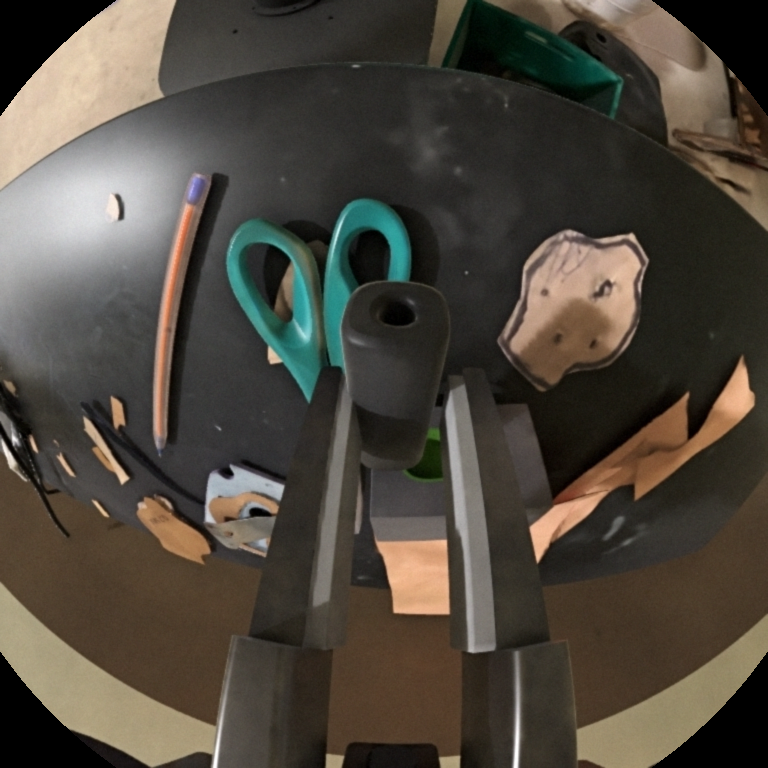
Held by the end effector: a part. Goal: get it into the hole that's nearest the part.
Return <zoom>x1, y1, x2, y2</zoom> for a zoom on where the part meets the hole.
<zoom>250, 240, 580, 570</zoom>
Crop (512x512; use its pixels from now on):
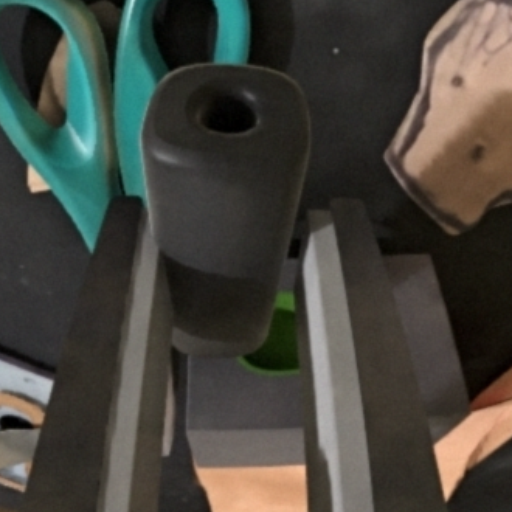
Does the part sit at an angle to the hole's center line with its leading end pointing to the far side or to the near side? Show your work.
Leading end at (217, 315)
30 mm back along its center line: (225, 217)
If it were straight, that would be at (210, 199)
The difference has a component of 16.3 px to the near side
At about 5.72 px/mm, that's 16.3 / 5.72 = 2.8 mm
Its rear end leans asin(2.8 / 30) = 5° that way, so its leading end points to the far side
Answer: far side
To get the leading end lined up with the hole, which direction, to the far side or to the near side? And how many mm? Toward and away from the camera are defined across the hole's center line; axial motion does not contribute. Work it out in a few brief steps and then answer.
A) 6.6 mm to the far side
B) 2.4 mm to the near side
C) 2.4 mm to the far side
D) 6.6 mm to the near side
Leading end at (217, 315), hole at (284, 331)
Gap along the axis ≈ 16.9 mm
Pushed straight in, it lands at (220, 356)
Its miss has a component of 27.8 px to the near side
Scale that way ≈ 4.21 px/mm
Offset = 27.8 / 4.21 = 6.6 mm
Answer: A
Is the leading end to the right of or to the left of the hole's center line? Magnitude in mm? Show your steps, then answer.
Leading end at (217, 315), hole at (284, 331)
Gap along the axis ≈ 16.9 mm
Pushed straight in, it lands at (220, 356)
Its miss has a component of 62.2 px left
Scale that way ≈ 4.76 px/mm
Offset = 62.2 / 4.76 = 13.1 mm
Answer: left, 13.1 mm
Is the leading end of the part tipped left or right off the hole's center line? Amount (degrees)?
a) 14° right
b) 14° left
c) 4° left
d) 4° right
c
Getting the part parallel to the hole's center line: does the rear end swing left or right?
left
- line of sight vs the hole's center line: 29°
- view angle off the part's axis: 25°
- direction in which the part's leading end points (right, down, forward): [-0.02, 0.57, 0.82]
